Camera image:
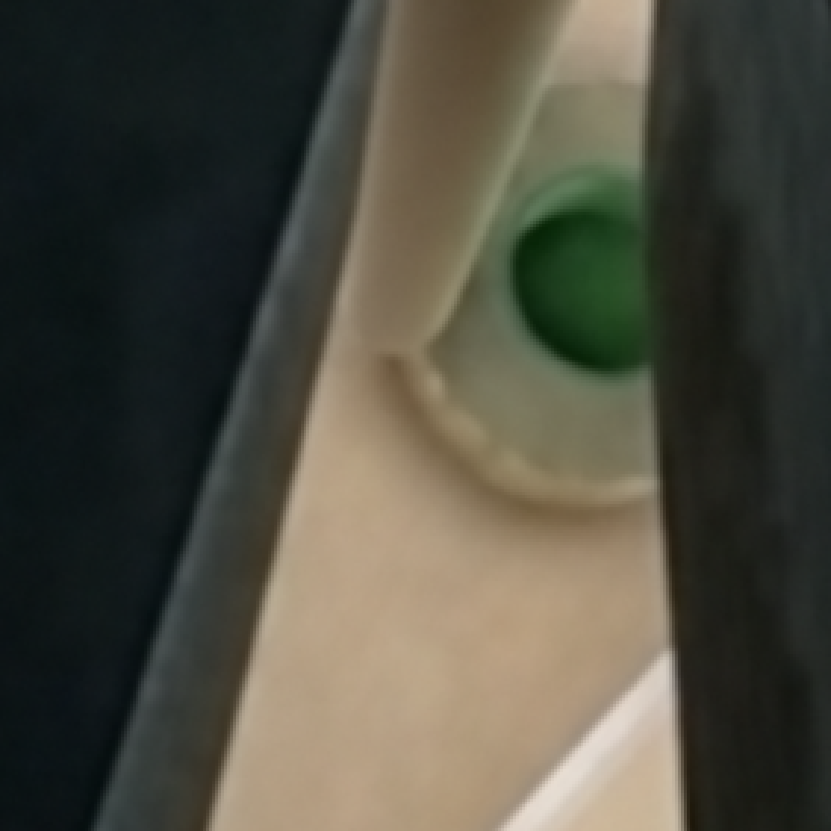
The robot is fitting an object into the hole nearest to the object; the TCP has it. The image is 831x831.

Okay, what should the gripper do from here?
Shift the object 13.6 mm right and 2.8 mm up in the image. Then guide it straight in.
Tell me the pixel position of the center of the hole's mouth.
x=606, y=272
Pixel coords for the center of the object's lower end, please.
x=393, y=301
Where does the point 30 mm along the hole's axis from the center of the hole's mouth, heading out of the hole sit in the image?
x=690, y=160
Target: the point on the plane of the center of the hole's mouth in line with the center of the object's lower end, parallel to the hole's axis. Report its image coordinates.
x=388, y=313
